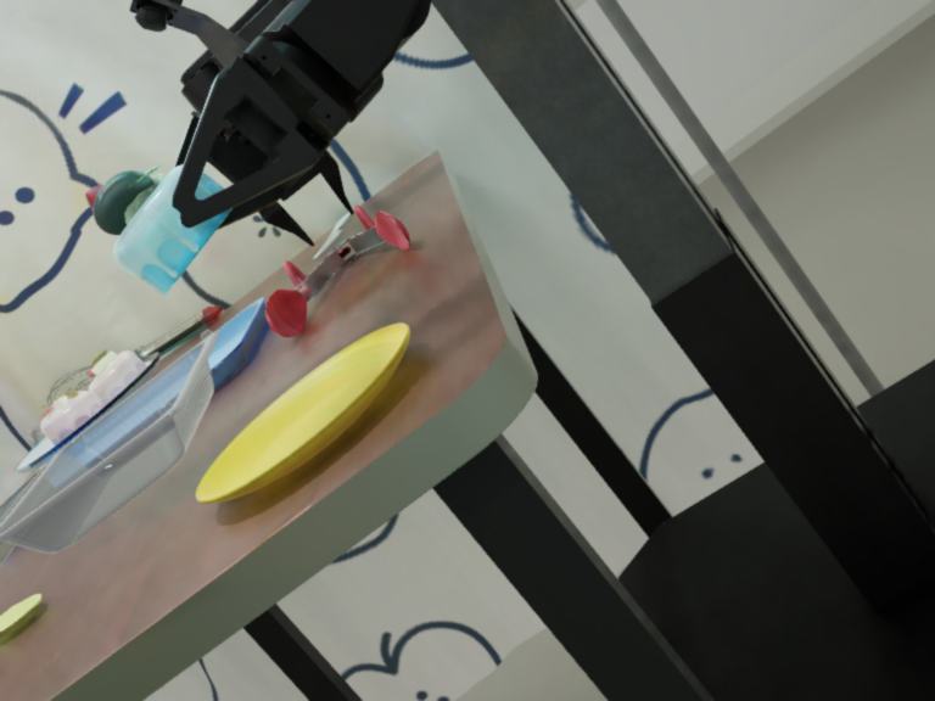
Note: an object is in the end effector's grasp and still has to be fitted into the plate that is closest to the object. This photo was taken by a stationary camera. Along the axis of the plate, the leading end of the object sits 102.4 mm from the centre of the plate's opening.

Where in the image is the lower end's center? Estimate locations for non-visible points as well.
[200, 248]
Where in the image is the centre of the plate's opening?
[302, 408]
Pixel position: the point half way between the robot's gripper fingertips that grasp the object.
[168, 232]
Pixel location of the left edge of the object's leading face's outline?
[163, 296]
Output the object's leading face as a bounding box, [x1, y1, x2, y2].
[163, 200, 237, 296]
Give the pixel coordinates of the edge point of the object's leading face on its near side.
[202, 249]
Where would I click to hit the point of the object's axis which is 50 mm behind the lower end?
[124, 190]
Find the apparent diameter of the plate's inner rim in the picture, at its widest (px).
264 px
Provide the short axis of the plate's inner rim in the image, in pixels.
50 px
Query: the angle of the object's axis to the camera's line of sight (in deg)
89 deg
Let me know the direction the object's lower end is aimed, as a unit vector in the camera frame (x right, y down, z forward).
[0.77, 0.60, 0.24]
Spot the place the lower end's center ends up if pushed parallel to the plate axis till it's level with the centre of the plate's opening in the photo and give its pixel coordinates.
[318, 389]
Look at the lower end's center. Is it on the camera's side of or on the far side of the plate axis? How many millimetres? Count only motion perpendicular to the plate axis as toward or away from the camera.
Unclear from this view: probably between 6.0 mm to the far side and 21.0 mm to the far side. A closer look or another angle would help.
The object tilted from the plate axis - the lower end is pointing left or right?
right
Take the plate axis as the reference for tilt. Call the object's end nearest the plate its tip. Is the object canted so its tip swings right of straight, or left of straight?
Right
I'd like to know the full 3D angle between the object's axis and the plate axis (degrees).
13 deg
